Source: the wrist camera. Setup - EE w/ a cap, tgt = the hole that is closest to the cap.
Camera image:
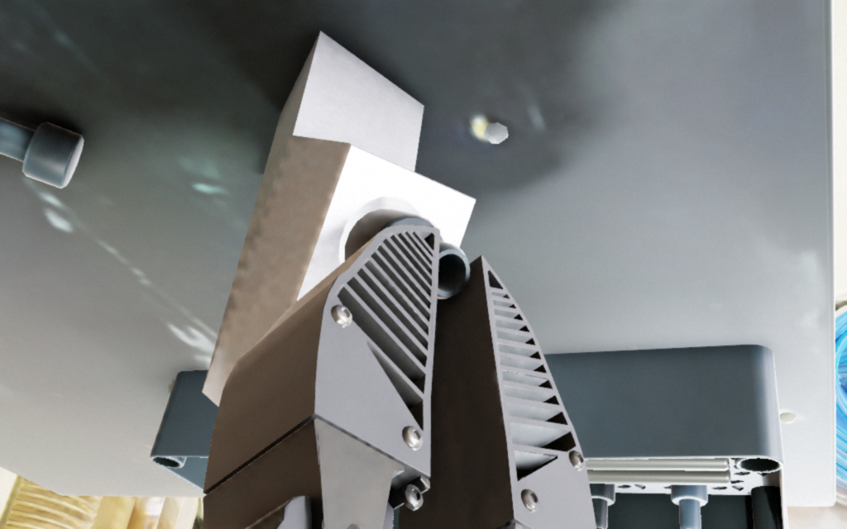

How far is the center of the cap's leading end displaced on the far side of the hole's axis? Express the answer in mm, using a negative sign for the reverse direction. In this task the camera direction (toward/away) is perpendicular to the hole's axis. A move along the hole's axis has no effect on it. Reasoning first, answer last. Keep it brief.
Leading end at (381, 250), hole at (385, 248)
Gap along the axis ≈ 4.4 mm
Pushed straight in, it lands at (372, 247)
Its miss has a component of 12.5 px toward the camera
Scale that way ≈ 3.45 px/mm
Offset = 12.5 / 3.45 = 3.6 mm
Answer: -3.6
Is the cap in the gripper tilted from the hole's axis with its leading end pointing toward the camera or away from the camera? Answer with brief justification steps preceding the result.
Leading end at (381, 250)
30 mm back along its center line: (447, 272)
If it were straight, that would be at (456, 275)
The difference has a component of 9.7 px toward the camera
At about 3.78 px/mm, that's 9.7 / 3.78 = 2.6 mm
Its tail end leans asin(2.6 / 30) = 5° that way, so its leading end points away from the camera
Answer: Away
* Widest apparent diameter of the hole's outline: 105 px
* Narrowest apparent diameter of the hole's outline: 87 px
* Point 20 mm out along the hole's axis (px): (431, 263)
